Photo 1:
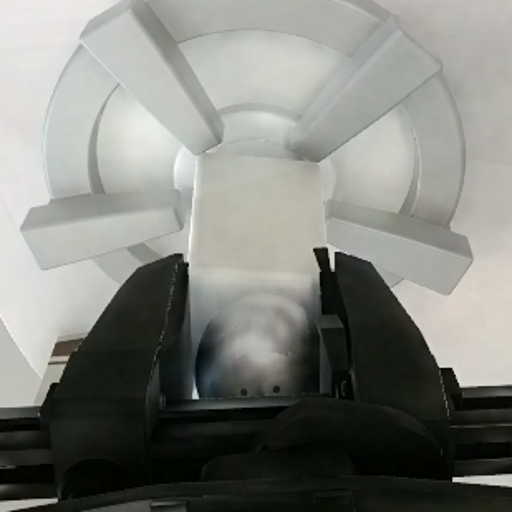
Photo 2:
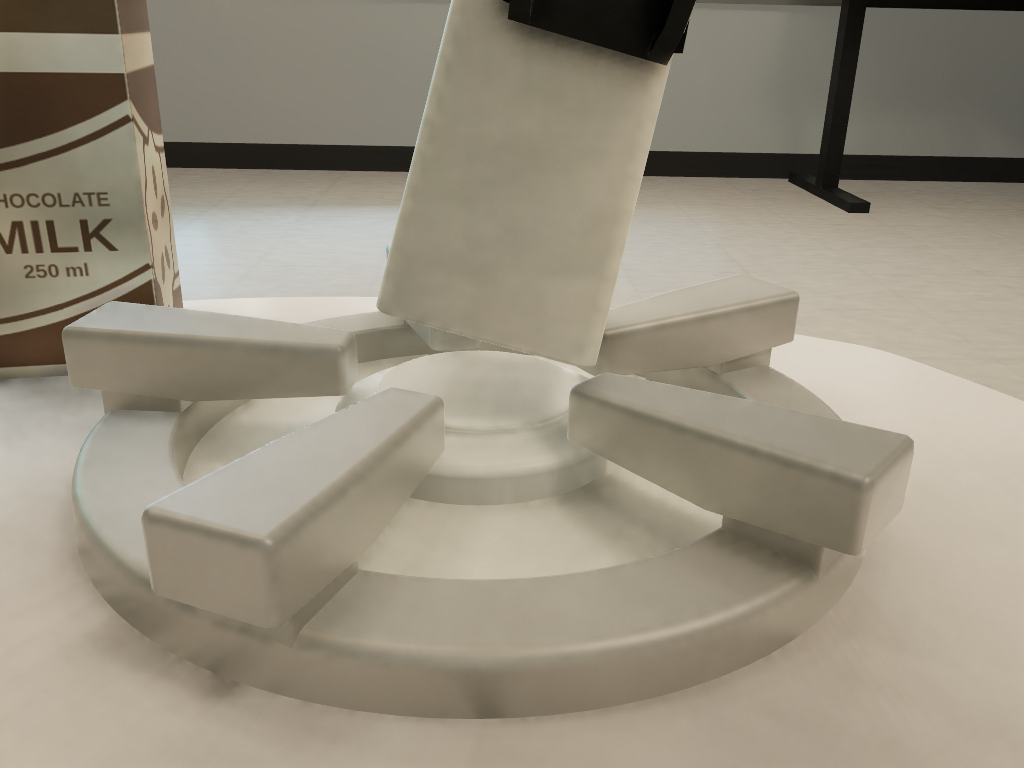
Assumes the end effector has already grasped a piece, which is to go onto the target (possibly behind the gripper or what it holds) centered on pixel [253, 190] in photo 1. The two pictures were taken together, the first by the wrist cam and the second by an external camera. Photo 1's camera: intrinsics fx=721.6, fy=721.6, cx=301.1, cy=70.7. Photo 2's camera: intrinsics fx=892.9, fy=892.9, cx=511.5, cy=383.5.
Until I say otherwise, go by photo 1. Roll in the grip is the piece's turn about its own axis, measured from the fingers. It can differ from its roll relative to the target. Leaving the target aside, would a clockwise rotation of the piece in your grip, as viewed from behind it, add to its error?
Yes
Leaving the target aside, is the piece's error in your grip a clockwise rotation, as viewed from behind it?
Yes
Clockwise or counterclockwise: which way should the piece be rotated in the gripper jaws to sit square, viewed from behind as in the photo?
Counterclockwise
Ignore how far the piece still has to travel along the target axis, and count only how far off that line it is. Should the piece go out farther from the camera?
Yes
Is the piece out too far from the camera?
No
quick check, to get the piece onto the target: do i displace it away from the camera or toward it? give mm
away from the camera, 3 mm
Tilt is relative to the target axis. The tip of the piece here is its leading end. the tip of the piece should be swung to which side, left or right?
right
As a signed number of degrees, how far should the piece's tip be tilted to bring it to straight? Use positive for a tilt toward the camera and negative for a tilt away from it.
+13°
